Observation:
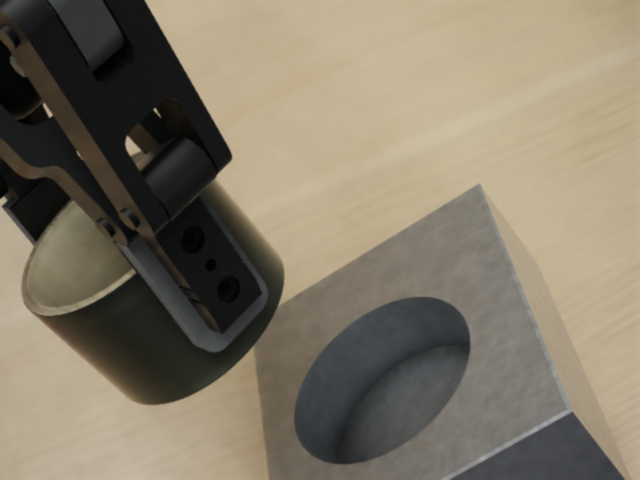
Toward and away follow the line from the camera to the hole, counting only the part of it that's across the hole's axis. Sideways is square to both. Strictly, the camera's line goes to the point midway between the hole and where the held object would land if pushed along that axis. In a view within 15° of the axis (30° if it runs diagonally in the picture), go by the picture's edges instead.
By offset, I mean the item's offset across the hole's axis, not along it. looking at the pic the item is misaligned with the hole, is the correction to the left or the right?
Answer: to the right
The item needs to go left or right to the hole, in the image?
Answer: Right
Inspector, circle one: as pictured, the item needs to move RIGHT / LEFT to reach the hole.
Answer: Right
